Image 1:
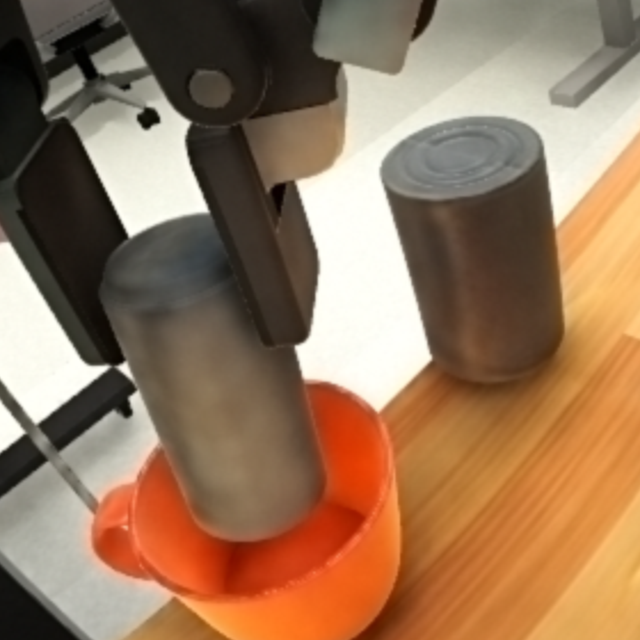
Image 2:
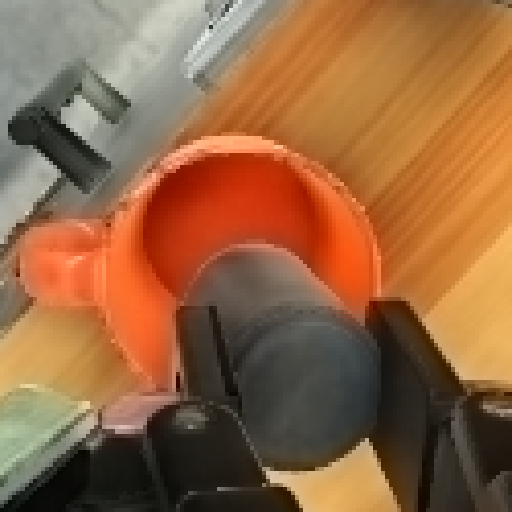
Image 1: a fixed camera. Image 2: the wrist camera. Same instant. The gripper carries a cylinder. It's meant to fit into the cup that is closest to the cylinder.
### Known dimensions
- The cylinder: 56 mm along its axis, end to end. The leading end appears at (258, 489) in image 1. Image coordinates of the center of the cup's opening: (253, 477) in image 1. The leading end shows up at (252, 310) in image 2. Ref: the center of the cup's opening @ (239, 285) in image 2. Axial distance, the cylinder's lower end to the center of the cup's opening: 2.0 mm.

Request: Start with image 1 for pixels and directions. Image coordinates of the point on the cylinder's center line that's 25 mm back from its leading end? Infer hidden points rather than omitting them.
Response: (225, 393)
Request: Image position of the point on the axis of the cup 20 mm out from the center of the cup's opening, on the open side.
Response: (218, 412)
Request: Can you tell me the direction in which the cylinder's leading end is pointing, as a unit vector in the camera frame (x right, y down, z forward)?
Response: [0.31, 0.81, 0.50]
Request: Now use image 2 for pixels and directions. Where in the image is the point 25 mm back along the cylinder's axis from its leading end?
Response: (272, 344)
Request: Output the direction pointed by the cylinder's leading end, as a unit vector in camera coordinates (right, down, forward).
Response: [-0.05, -0.16, 0.99]
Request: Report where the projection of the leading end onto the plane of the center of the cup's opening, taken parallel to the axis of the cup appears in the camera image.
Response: (251, 307)
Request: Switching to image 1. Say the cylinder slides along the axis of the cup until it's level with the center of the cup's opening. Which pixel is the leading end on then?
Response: (261, 494)
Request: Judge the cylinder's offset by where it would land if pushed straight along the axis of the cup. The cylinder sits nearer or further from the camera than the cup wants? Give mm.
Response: Nearer, 5.3 mm.
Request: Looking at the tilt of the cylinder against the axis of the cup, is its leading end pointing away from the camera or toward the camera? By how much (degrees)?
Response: 2.7° toward
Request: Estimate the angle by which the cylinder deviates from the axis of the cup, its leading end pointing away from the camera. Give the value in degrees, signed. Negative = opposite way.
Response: -2.7
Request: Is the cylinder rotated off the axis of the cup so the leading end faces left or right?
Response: left
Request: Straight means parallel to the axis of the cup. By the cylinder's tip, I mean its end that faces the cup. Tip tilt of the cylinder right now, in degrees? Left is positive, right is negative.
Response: +7.0°
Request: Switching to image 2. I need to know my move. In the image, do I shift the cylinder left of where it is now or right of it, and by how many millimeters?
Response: Left of it, 1.6 mm
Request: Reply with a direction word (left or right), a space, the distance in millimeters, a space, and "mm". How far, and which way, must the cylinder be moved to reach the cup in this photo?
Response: left 1.6 mm
